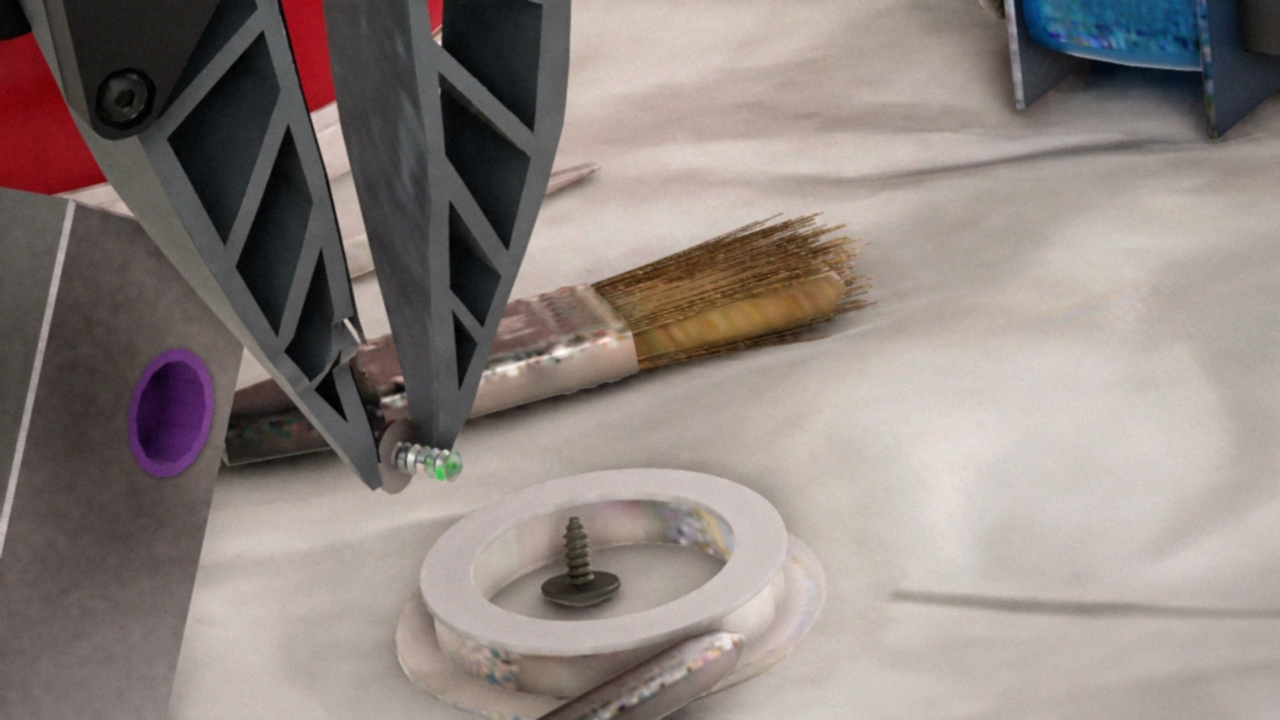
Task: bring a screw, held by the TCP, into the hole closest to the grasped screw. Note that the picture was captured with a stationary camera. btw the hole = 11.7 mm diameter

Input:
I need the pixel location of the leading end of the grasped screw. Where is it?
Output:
(381, 452)
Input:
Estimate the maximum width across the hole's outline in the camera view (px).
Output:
107 px
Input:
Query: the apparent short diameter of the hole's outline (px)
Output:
66 px
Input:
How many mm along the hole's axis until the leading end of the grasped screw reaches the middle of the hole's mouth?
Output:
25 mm
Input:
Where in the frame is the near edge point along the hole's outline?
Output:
(137, 406)
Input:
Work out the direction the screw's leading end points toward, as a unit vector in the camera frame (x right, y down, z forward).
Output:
[-0.86, -0.15, 0.49]
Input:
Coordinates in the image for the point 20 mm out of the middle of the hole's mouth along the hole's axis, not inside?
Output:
(315, 441)
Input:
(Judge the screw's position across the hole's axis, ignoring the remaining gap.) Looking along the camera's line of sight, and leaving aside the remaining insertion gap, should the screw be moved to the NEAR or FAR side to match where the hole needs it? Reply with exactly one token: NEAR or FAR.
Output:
NEAR
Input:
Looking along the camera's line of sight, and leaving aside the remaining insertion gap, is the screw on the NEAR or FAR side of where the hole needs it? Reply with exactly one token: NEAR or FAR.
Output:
FAR
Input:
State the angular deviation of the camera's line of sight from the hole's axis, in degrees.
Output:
51 deg
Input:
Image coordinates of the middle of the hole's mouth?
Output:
(171, 413)
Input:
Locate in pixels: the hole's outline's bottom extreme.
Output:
(160, 465)
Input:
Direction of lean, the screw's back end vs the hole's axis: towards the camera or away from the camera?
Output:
Away
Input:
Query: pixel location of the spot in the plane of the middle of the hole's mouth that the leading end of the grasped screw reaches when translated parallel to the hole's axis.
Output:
(201, 417)
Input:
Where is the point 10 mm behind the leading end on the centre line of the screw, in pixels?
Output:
(459, 468)
